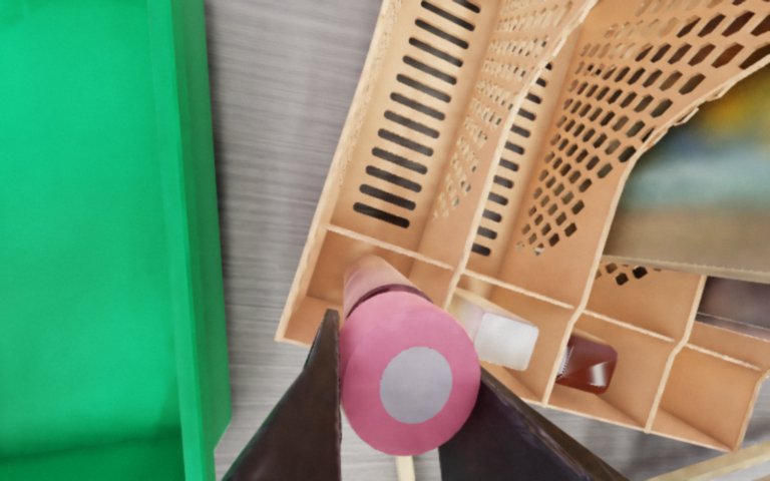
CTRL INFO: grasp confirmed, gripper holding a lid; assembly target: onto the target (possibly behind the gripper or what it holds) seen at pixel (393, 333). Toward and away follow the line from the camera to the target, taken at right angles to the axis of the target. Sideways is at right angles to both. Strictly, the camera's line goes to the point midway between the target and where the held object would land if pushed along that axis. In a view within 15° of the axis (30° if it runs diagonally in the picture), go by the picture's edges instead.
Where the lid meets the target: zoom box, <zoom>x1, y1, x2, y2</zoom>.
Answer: <zoom>260, 250, 470, 460</zoom>
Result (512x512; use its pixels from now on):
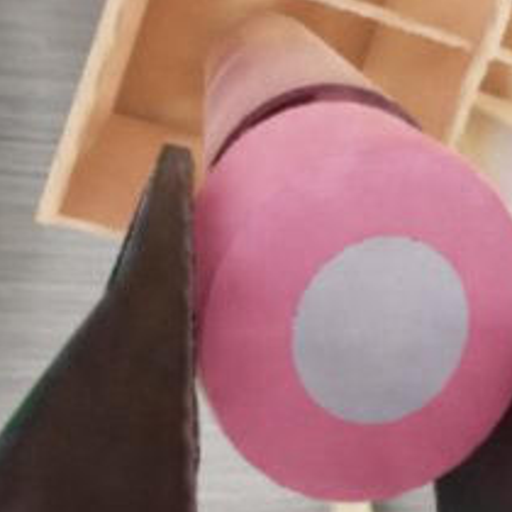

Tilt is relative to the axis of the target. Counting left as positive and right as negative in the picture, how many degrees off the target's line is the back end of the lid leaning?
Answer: -5°

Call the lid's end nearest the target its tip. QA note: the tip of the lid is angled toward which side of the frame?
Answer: Left

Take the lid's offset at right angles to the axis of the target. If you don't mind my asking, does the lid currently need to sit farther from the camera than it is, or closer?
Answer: closer

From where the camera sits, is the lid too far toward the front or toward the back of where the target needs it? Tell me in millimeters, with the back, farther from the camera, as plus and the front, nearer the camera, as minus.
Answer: +2.2 mm

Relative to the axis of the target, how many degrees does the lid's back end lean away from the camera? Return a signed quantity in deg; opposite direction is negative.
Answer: -1

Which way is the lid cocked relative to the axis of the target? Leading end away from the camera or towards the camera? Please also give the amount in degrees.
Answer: 1° away

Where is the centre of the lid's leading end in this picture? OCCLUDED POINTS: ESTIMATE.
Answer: (328, 243)

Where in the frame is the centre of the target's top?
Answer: (326, 204)

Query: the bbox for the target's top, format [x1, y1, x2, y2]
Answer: [201, 82, 444, 324]

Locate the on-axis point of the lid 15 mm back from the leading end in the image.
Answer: (357, 289)

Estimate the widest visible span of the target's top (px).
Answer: 250

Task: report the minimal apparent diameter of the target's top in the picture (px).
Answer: 234

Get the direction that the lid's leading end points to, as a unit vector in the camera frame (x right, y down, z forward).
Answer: [-0.22, 0.00, 0.98]

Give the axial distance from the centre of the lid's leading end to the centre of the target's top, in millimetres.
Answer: 7.8

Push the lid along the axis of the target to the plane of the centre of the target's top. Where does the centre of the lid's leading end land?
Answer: (320, 222)

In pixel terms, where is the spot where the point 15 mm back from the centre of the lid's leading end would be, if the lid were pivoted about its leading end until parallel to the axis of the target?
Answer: (350, 296)
